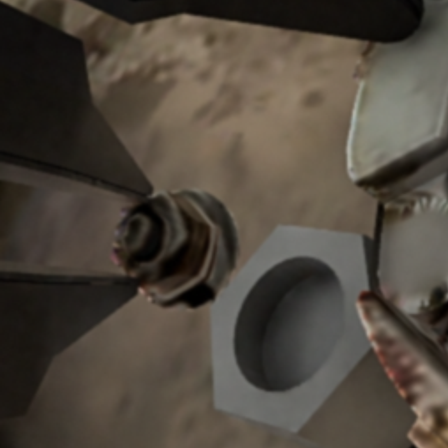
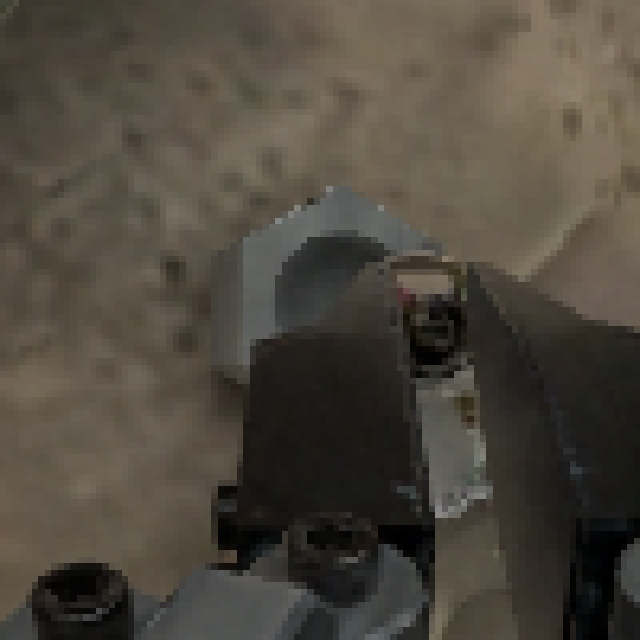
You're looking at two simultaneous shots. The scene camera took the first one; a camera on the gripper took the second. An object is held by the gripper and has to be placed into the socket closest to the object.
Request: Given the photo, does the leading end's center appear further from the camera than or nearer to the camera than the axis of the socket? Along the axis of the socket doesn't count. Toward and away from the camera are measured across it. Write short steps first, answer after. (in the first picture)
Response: The first picture: leading end at (185, 250), socket at (287, 322)
The second picture: leading end at (416, 313), socket at (344, 304)
Let g be the gap along the axis, d the offset away from the first picture's camera, and s the offset downward in the first picture
s ≈ -2.1 mm
In the first picture it looks 14.6 mm out along the axis: 0.7 g + 0.71 d + 0.01 s = 14.6
In the second picture it looks 2.4 mm across the axis (down is positive): -0.92 d - 0.38 s = 2.4
Solving: g = 22.7 mm, d = -1.7 mm
Answer: nearer

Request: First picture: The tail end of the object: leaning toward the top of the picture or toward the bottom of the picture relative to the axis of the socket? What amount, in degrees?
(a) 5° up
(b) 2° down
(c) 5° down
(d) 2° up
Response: c

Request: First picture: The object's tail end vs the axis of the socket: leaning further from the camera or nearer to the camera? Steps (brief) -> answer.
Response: If it were straight, the object would be seen about 51° from end-on
It's seen about 30° from end-on
Its tail end leans 51 - 30 = 21° nearer to the camera, so its leading end points further from the camera
Answer: nearer
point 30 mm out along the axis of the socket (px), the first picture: (125, 239)
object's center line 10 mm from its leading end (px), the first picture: (142, 236)
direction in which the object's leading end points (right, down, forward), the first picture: [0.42, 0.22, 0.88]
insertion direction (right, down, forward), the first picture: [0.64, 0.41, 0.65]
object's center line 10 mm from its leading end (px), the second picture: (431, 341)
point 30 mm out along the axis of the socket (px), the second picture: (423, 290)
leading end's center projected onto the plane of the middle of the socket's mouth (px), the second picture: (357, 321)
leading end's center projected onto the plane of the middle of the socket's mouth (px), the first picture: (302, 312)
